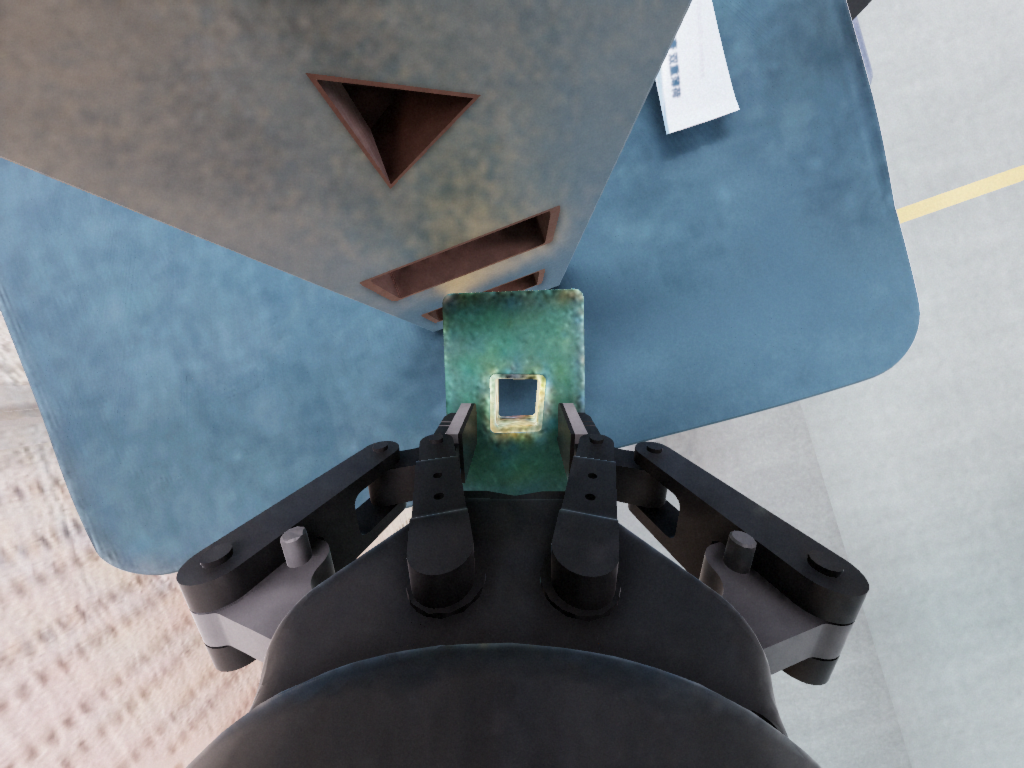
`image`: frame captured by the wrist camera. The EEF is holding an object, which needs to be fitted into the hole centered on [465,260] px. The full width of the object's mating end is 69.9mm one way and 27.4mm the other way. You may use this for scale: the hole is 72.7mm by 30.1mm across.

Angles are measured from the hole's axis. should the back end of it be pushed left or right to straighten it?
right
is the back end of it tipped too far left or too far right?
left
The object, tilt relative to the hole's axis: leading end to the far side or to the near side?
Near side
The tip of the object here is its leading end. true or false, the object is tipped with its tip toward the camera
true
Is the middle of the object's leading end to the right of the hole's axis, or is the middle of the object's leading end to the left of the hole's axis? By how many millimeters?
15 mm right
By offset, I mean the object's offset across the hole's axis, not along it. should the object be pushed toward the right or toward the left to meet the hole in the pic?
toward the left
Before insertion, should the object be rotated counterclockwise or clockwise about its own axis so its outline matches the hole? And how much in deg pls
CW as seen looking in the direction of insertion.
1 degree clockwise
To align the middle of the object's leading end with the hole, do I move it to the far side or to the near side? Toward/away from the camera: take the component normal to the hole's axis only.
Near side
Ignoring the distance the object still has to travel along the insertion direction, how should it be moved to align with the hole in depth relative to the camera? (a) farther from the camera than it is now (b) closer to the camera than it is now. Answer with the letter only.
b
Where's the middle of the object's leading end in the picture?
[513, 293]
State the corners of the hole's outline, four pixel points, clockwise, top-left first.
[368, 280], [551, 210], [544, 243], [400, 298]
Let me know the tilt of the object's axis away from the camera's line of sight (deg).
82
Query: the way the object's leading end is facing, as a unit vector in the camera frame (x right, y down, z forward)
[-0.02, -0.99, -0.14]
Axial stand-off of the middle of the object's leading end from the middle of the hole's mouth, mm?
12 mm
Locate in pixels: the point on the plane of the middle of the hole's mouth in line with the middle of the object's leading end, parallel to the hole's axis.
[505, 271]
